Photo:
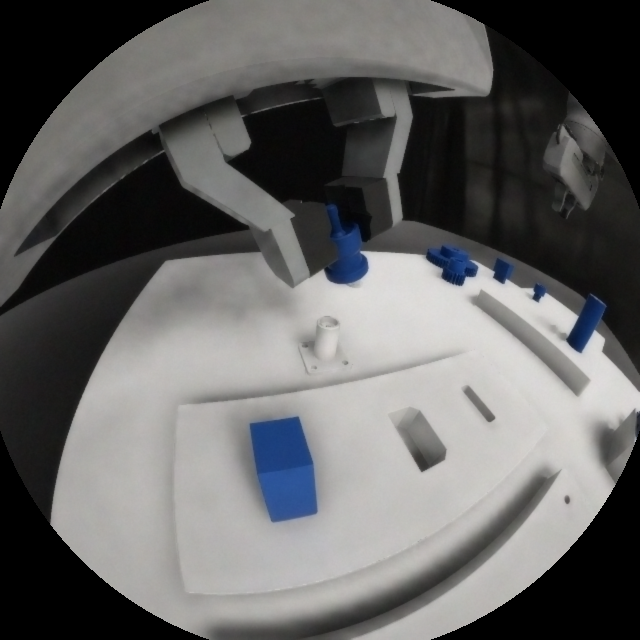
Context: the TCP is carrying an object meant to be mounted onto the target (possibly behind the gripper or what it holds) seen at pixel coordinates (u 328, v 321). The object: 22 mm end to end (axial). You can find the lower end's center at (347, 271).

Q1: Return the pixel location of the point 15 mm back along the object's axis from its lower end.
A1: (336, 229)
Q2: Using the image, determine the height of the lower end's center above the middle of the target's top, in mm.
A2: 18.3
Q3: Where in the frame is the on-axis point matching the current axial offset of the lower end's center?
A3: (335, 272)
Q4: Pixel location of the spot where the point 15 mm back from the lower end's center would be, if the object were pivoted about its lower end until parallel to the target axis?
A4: (353, 225)
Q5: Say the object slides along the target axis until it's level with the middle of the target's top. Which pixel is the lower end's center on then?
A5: (339, 318)
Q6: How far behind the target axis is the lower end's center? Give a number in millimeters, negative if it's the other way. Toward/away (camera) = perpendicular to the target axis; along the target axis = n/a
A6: 2.9
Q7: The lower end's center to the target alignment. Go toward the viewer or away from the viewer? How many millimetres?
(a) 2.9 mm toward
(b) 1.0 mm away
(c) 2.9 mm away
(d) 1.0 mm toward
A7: a
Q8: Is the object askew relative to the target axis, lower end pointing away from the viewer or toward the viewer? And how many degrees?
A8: 15° away
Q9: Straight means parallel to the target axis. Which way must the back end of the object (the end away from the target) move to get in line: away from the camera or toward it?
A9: Away from the camera
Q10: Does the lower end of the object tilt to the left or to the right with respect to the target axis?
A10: Right
